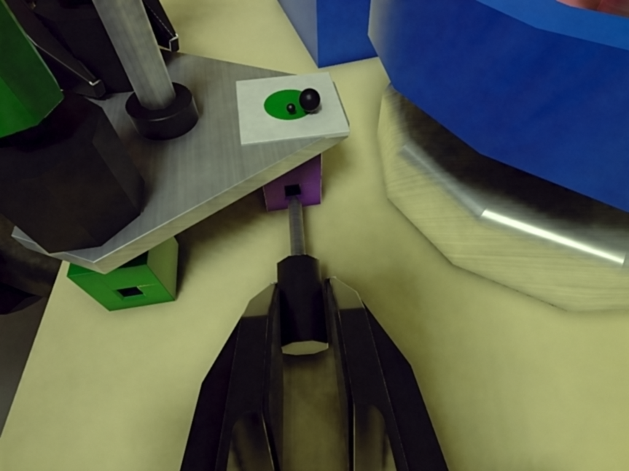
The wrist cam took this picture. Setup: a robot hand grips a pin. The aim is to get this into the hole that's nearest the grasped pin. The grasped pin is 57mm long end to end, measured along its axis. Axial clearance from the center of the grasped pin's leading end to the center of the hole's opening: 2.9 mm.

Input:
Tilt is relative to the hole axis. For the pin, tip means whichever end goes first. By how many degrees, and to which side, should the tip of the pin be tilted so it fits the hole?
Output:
5° to the left

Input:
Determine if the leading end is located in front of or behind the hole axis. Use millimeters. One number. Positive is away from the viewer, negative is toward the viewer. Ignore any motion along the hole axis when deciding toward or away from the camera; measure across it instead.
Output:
-0.2

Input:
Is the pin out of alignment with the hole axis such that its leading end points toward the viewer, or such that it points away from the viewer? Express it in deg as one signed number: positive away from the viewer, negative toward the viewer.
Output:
-2
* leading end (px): (294, 196)
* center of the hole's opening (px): (293, 191)
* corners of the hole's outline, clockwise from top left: (284, 186), (300, 184), (301, 195), (285, 197)
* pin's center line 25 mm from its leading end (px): (297, 253)
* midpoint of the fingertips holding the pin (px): (301, 296)
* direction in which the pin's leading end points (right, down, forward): [-0.08, -0.84, 0.54]
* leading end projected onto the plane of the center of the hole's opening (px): (293, 191)
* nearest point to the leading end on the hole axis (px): (294, 197)
